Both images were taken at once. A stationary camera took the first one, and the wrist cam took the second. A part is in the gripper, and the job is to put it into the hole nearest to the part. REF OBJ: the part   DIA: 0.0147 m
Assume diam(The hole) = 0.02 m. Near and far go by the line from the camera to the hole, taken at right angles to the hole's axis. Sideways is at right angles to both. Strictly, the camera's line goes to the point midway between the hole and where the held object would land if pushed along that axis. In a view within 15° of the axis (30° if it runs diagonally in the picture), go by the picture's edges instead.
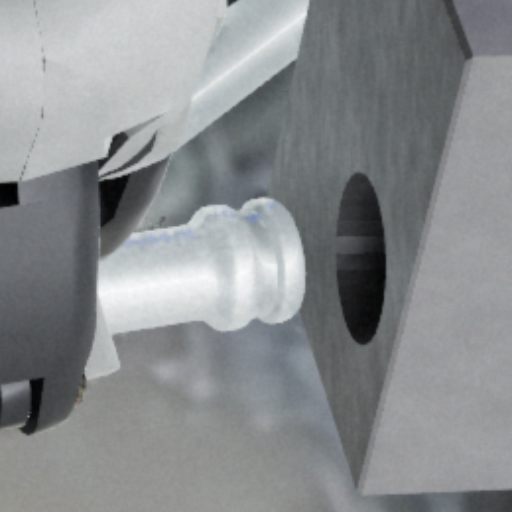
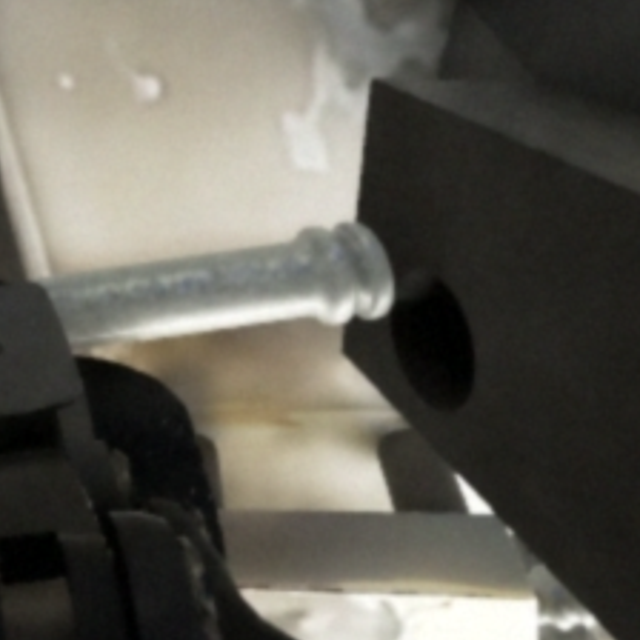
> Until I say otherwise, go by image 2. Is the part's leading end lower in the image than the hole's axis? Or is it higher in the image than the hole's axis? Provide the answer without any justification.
Higher

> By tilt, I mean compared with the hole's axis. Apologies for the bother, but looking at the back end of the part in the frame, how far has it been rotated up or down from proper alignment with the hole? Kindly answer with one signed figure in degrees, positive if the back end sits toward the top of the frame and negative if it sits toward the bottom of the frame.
-7.8°

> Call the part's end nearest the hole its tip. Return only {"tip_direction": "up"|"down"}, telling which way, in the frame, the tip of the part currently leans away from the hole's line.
{"tip_direction": "up"}

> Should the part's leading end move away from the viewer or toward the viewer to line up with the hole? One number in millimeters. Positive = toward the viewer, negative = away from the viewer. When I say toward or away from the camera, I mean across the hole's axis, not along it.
3

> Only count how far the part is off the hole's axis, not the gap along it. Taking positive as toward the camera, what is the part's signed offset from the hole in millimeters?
-3 mm

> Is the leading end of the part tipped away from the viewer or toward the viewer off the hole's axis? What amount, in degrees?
5.0 deg toward

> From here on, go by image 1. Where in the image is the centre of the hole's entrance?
(360, 258)

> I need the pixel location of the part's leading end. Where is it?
(282, 258)

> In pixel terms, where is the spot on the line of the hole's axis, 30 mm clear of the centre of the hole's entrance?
(108, 265)

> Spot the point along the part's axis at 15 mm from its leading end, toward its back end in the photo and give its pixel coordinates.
(164, 276)

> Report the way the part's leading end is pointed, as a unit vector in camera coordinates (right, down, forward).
[0.92, -0.16, 0.36]

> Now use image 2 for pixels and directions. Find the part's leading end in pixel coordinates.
(369, 267)

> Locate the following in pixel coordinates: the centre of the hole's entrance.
(429, 338)

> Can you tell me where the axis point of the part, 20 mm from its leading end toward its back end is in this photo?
(249, 285)

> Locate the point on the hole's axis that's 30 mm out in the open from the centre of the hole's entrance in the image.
(242, 338)

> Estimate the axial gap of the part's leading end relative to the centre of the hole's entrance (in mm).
6

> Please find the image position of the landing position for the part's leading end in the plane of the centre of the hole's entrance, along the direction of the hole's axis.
(407, 268)

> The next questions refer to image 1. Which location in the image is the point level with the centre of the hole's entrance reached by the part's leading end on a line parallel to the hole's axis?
(334, 257)
